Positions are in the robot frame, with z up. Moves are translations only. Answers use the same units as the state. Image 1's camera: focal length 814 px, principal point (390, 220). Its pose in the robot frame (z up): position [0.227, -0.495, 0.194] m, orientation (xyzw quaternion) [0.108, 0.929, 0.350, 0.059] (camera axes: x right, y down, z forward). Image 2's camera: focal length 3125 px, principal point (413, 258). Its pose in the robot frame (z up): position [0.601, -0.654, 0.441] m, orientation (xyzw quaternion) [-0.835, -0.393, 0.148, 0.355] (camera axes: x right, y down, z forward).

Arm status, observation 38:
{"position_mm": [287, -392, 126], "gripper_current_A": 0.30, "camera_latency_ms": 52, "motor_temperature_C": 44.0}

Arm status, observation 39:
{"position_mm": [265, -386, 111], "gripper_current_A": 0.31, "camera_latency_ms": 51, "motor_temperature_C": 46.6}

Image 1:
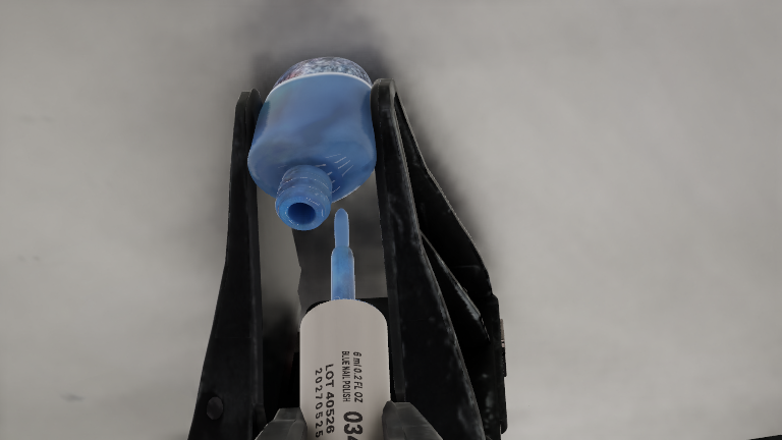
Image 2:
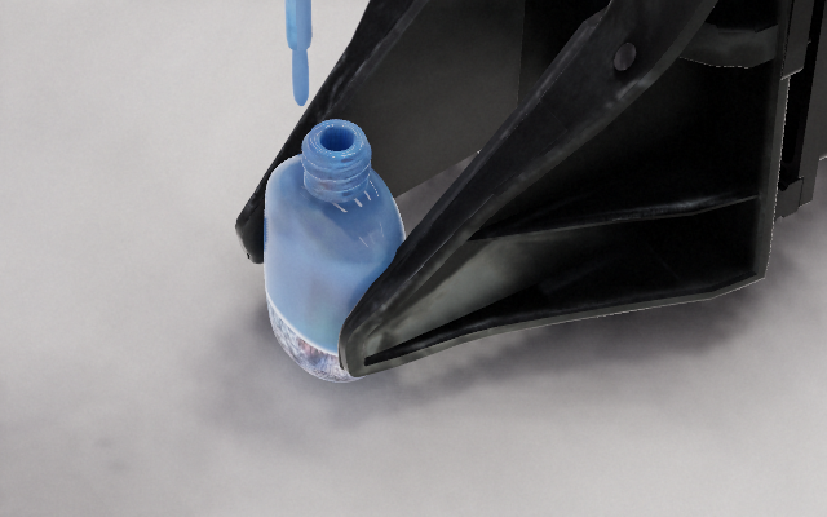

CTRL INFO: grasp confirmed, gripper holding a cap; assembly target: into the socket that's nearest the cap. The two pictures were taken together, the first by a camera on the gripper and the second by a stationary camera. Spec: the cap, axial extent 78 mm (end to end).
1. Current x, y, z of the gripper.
[265, -386, 111]

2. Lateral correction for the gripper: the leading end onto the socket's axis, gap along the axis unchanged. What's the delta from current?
[10, 0, 0]

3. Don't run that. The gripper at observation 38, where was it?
[287, -392, 126]

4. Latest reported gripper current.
0.31 A
